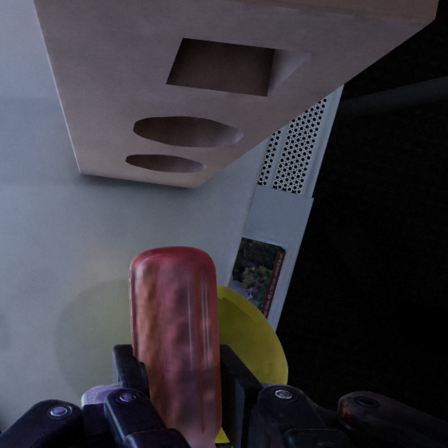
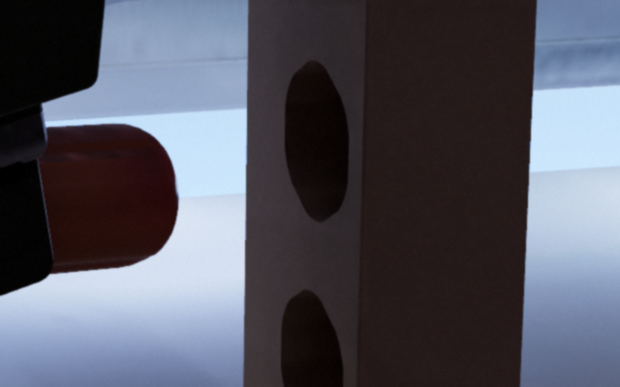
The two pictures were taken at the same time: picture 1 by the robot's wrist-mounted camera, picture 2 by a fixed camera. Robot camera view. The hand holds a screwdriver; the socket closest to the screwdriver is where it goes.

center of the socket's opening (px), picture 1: x=186, y=133
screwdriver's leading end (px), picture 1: x=169, y=246
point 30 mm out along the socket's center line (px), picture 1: x=171, y=229
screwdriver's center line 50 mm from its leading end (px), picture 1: x=176, y=395
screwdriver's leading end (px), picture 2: x=159, y=192
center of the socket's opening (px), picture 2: x=315, y=141
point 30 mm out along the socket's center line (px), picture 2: x=181, y=152
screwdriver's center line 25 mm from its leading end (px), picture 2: x=51, y=200
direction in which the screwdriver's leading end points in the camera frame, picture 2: [0.82, -0.07, 0.57]
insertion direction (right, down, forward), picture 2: [0.92, -0.09, 0.39]
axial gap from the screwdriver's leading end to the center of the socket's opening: 35.2 mm
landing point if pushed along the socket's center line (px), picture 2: x=317, y=178
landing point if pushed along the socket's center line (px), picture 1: x=186, y=139

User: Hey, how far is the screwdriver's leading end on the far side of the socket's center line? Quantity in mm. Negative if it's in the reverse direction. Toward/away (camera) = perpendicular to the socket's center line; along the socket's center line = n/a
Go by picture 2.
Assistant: +0.7

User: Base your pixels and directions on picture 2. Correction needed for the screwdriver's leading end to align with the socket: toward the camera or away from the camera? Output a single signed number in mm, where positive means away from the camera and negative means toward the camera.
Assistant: -0.7

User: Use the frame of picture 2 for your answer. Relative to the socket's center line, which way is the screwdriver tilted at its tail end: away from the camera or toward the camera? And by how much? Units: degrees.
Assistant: toward, 12°

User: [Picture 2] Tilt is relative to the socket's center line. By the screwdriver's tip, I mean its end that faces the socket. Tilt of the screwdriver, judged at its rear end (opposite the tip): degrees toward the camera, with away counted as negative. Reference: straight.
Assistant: 12°

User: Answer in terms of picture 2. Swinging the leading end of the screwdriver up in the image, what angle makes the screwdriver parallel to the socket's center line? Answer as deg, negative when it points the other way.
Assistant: +1

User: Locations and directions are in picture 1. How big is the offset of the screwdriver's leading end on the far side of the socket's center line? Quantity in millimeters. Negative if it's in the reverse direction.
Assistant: +7.7
